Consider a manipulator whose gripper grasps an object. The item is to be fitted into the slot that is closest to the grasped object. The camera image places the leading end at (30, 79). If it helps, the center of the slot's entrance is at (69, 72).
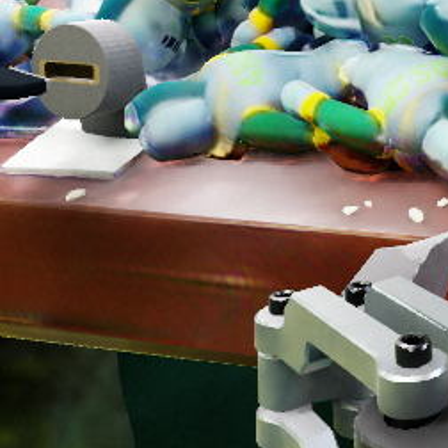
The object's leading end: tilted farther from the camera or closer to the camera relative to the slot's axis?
closer

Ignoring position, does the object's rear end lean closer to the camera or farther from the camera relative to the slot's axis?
farther

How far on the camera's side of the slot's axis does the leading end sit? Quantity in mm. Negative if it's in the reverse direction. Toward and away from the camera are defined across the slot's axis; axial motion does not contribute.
-0.1

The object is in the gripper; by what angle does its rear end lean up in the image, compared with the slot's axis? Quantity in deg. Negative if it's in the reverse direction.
0

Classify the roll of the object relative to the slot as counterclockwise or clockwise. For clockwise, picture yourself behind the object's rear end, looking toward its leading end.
clockwise

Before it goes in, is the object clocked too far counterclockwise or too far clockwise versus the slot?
clockwise

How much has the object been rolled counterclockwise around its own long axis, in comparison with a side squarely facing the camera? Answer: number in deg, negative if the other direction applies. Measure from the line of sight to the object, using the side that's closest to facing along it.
-20
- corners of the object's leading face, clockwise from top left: (9, 66), (52, 79), (51, 91), (8, 78)
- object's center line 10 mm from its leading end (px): (16, 81)
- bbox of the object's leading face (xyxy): [8, 66, 52, 91]
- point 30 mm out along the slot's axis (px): (32, 78)
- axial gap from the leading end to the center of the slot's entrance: 32.1 mm
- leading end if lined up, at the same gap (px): (30, 79)
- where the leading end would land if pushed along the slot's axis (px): (68, 72)
